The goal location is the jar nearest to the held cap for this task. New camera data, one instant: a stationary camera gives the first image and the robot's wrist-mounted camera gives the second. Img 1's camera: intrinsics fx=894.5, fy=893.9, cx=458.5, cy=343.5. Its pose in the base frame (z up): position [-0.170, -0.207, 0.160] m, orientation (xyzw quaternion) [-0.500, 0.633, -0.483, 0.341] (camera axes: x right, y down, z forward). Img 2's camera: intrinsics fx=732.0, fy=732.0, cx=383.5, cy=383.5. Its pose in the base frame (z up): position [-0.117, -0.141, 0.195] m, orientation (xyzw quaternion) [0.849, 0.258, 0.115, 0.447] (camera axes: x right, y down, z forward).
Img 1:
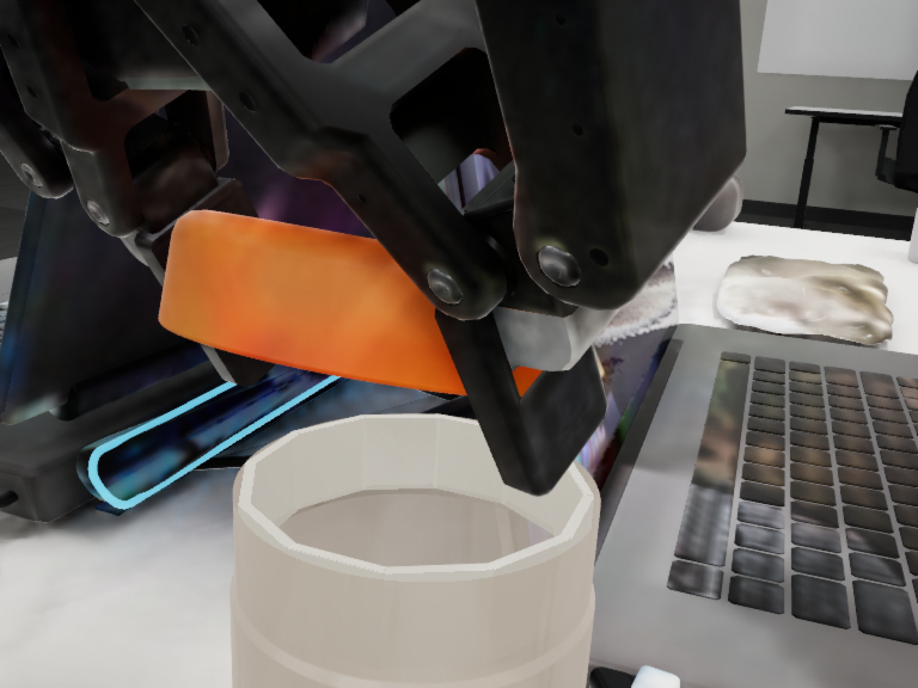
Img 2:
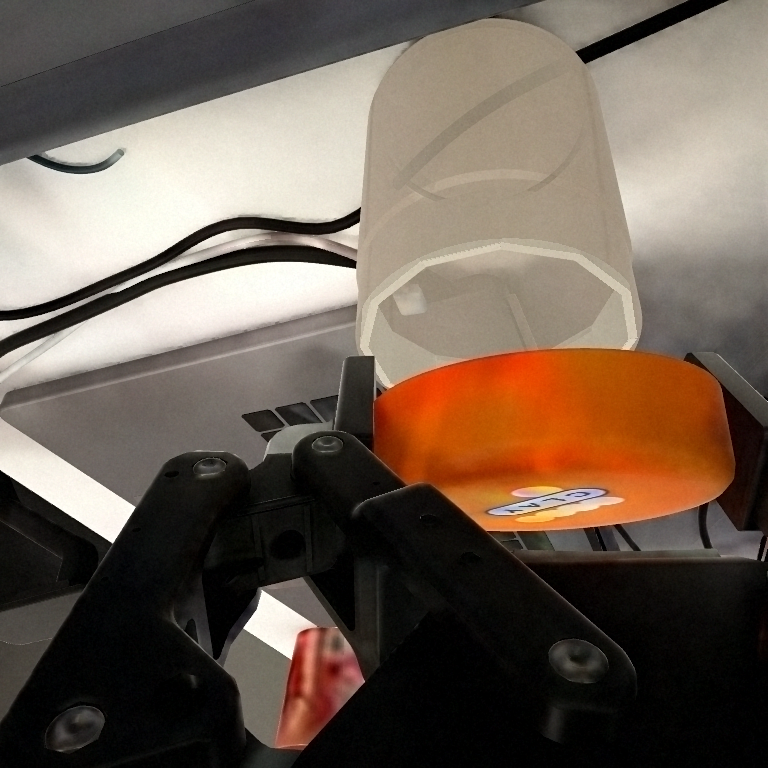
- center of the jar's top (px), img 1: (416, 479)
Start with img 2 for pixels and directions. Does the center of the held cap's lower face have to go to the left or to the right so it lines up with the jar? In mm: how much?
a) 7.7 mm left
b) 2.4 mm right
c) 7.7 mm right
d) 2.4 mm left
a
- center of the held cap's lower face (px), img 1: (370, 353)
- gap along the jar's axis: 24.1 mm
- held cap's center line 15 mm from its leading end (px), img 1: (385, 269)
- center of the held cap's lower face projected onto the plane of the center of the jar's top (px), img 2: (527, 326)
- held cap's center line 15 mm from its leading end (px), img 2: (543, 484)
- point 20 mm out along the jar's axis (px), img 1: (421, 377)
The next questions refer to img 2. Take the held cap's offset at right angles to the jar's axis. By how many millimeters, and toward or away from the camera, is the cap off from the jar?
4.9 mm toward the camera.
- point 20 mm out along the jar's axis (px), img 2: (500, 413)
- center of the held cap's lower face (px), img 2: (536, 414)
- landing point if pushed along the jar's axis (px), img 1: (367, 477)
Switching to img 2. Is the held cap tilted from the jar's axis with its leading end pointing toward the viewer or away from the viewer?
toward
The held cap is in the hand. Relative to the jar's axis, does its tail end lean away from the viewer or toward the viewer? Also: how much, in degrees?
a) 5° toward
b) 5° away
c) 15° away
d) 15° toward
c
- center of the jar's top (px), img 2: (495, 342)
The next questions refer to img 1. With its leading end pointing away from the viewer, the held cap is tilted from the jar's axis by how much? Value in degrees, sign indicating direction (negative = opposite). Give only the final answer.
-12
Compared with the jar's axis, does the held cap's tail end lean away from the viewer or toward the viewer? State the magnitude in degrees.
away, 12°
